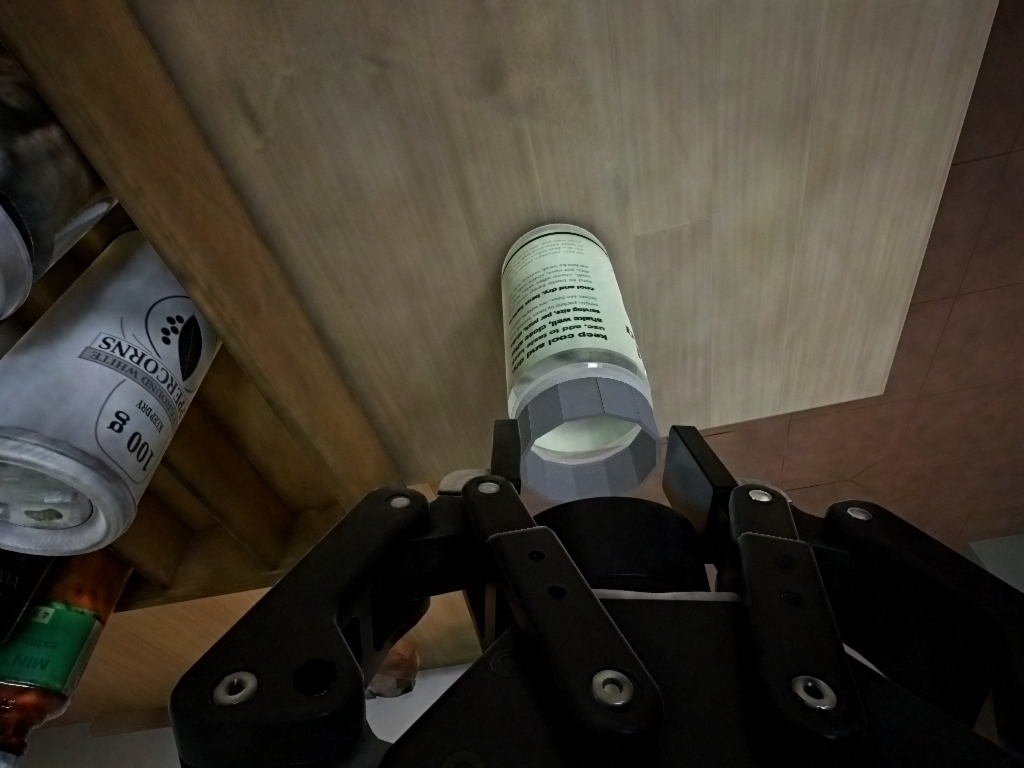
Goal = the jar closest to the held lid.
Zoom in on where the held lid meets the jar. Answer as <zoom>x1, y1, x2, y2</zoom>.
<zoom>450, 370, 800, 720</zoom>
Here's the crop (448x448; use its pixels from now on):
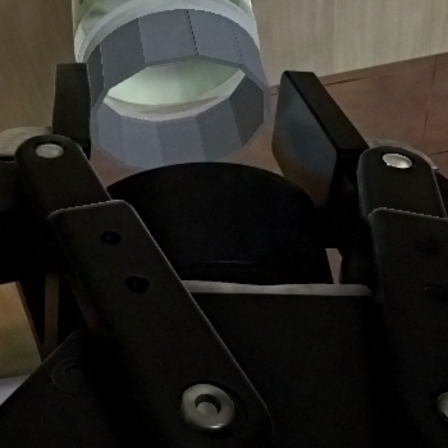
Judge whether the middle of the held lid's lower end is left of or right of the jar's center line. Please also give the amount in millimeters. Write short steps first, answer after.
Leading end at [193, 230], jar at [180, 119]
Gap along the axis ≈ 28.8 mm
Pushed straight on, it lands at [172, 119]
Its miss has a component of 7.4 px left
Scale that way ≈ 4.35 px/mm
Offset = 7.4 / 4.35 = 1.7 mm
=> left, 1.7 mm
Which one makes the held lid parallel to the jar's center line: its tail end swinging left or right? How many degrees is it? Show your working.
Leading end at [193, 230]
10 mm back along its center line: [199, 277]
If it were straight, that would be at [202, 277]
The difference has a component of 3.4 px left
At about 5.23 px/mm, that's 3.4 / 5.23 = 0.7 mm
Its tail end leans asin(0.7 / 10) = 4° that way, so its leading end points right
=> right, 4°
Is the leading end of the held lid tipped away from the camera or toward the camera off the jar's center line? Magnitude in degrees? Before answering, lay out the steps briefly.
Leading end at [193, 230]
10 mm back along its center line: [199, 277]
If it were straight, that would be at [202, 277]
The difference has a component of 0.4 px away from the camera
At about 2.52 px/mm, that's 0.4 / 2.52 = 0.2 mm
Its tail end leans asin(0.2 / 10) = 1° that way, so its leading end points toward the camera
=> toward, 1°
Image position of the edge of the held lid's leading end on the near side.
[179, 162]
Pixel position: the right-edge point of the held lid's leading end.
[317, 218]
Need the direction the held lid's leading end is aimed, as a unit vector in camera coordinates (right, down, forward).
[0.01, -0.70, 0.72]
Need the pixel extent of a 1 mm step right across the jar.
4.4
